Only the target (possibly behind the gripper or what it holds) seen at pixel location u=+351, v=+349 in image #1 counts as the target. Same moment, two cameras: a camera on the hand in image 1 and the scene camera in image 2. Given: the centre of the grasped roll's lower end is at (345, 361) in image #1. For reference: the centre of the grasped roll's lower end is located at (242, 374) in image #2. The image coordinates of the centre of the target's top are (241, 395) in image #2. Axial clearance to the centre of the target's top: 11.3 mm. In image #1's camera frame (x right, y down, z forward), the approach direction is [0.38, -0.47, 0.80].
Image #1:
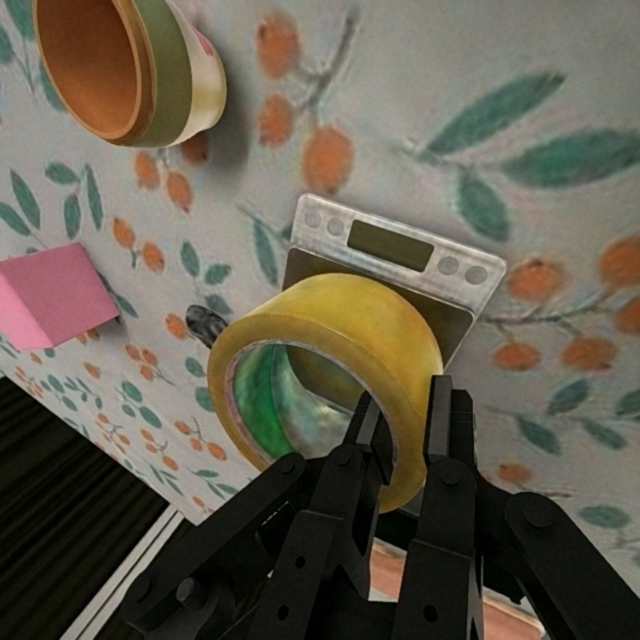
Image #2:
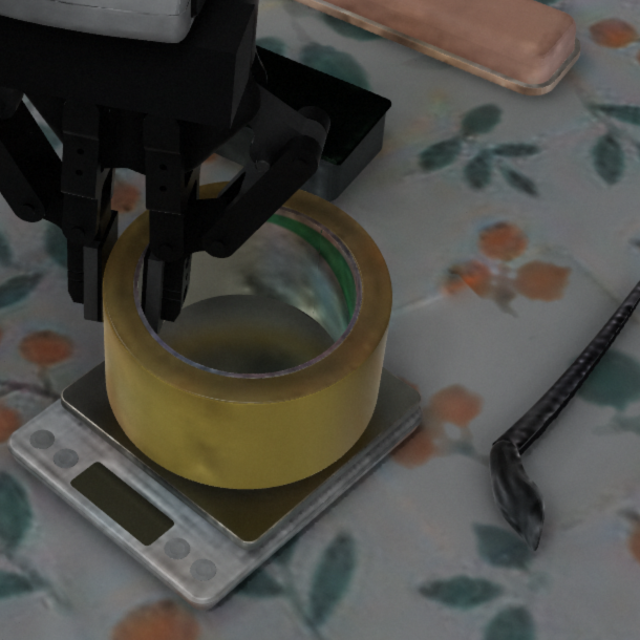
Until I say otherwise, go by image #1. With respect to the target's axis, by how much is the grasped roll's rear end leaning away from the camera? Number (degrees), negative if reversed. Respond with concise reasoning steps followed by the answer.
If it were straight, the grasped roll would be seen about 41° from end-on
It's seen about 39° from end-on
Its rear end leans 41 - 39 = 2° towards the camera, so its leading end points away from the camera
So: -2
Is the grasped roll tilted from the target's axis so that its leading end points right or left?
right
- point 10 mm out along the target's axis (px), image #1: (345, 359)
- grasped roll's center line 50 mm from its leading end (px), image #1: (303, 421)
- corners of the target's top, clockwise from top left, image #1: (288, 242), (480, 314), (402, 436), (268, 372)
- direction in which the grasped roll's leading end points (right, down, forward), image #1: [0.42, -0.40, 0.81]
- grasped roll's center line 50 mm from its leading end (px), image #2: (247, 289)
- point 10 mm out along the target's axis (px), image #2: (241, 377)
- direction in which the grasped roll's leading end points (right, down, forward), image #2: [-0.05, 0.66, 0.75]
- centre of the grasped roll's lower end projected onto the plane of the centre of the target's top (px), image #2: (241, 394)
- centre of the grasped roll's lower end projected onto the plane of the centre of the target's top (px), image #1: (351, 350)
